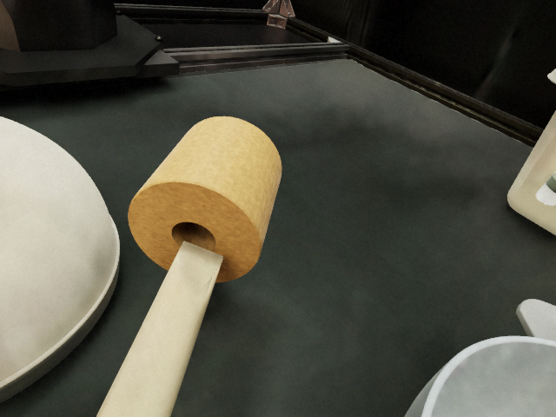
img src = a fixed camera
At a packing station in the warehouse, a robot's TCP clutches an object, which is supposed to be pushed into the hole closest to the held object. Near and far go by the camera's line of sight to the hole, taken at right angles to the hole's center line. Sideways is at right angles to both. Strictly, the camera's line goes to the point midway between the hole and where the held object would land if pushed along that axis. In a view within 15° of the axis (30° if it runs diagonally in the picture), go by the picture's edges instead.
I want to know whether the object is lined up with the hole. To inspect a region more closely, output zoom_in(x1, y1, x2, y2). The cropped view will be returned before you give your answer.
zoom_in(40, 177, 280, 417)
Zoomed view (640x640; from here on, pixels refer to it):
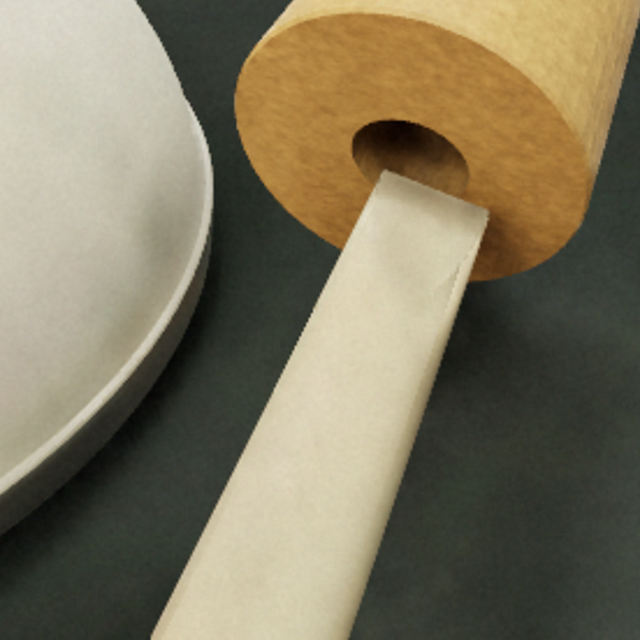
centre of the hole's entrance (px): (410, 162)
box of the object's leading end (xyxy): [375, 165, 492, 229]
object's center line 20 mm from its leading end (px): (387, 310)
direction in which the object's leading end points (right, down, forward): [0.03, -0.43, 0.90]
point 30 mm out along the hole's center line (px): (295, 389)
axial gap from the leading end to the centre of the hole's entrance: 1.1 mm
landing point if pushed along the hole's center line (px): (437, 191)
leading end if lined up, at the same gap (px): (407, 169)
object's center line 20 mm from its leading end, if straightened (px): (369, 339)

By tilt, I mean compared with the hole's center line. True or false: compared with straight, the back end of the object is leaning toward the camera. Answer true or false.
true

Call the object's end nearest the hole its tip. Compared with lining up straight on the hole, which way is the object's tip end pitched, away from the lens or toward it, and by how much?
Away from the lens, 14.2°

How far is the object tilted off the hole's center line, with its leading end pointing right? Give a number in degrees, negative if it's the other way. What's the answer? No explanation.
-0.9

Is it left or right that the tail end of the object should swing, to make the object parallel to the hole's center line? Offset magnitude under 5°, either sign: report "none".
none

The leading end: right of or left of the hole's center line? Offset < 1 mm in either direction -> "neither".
right

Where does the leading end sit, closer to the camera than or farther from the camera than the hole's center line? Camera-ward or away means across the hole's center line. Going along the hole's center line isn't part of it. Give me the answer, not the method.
farther

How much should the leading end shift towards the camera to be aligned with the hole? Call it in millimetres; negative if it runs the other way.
2.5
